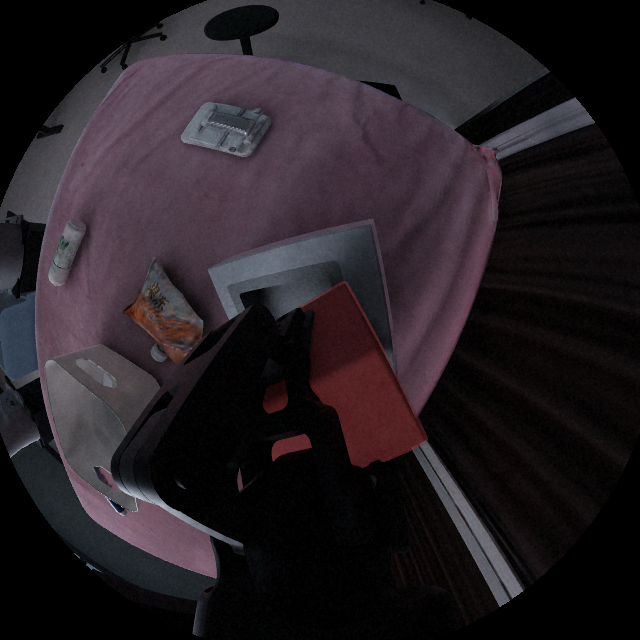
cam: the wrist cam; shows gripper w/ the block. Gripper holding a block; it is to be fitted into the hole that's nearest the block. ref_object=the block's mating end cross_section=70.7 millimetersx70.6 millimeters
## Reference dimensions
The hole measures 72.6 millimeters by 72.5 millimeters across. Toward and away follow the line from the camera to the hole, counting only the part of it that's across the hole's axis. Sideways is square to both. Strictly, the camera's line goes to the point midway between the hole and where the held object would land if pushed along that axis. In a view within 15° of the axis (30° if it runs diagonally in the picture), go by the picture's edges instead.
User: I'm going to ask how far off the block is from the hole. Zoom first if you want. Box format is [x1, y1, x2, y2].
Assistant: [220, 150, 480, 410]
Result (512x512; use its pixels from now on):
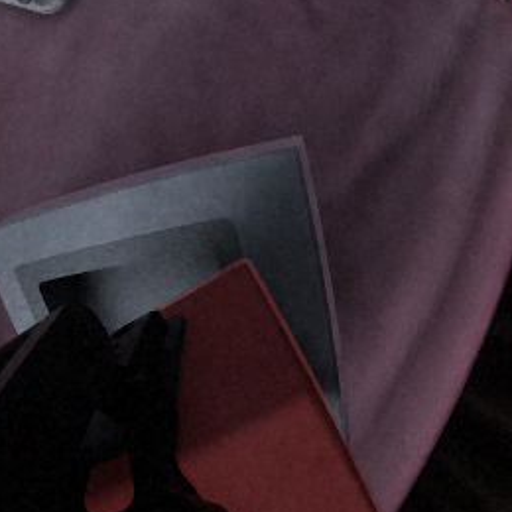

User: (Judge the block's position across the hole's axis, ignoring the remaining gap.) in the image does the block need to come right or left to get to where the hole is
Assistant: left

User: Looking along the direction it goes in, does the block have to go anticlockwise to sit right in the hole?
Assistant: No

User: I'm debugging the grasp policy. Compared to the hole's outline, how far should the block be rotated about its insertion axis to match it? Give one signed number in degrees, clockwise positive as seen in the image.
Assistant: 15°

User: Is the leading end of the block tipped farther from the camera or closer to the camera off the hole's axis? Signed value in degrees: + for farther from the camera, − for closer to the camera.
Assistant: 11

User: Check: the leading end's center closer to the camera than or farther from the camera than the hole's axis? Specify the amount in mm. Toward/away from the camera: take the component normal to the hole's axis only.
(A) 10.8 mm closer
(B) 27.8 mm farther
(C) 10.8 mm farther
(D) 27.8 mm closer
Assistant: A

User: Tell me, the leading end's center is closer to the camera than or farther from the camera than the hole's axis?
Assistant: closer

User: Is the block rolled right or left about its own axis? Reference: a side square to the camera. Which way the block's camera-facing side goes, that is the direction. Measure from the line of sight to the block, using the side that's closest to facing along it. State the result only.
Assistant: left

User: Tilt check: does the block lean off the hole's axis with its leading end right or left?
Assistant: left

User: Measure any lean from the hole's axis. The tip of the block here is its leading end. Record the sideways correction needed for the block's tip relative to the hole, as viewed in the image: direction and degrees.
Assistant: Right, 15°
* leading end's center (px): (202, 393)
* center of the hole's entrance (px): (147, 353)
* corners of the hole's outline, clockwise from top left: (36, 282), (213, 246), (259, 422), (101, 429)
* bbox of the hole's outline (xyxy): [36, 246, 259, 429]
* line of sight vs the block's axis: 34 deg
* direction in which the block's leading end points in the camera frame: [-0.06, -0.45, 0.89]
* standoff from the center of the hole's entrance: 18.5 mm
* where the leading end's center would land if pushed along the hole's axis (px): (215, 363)
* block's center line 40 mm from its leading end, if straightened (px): (166, 481)
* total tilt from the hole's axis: 19 deg
